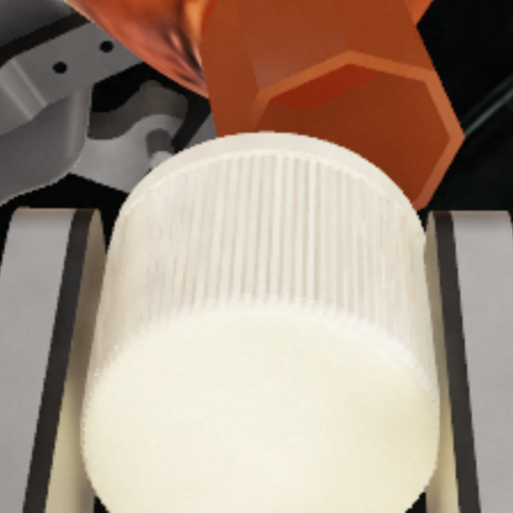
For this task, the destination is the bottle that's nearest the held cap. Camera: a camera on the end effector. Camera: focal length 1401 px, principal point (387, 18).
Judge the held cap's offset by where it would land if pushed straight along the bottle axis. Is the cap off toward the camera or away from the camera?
away from the camera

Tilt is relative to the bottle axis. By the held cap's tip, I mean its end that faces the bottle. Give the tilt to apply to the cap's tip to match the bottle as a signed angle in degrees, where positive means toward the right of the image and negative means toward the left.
-10°

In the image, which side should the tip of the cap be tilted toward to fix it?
Left

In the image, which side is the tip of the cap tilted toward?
Right

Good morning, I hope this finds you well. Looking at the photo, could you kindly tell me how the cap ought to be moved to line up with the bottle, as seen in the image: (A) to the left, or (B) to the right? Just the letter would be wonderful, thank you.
B

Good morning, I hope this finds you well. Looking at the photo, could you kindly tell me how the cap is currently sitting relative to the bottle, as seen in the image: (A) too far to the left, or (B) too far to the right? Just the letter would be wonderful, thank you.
A

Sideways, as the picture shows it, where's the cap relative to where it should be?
Too far left

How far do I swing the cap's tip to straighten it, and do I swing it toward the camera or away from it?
9°, toward the camera

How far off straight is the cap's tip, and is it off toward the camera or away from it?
9°, away from the camera

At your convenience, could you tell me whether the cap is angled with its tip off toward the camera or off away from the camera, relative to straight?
Away
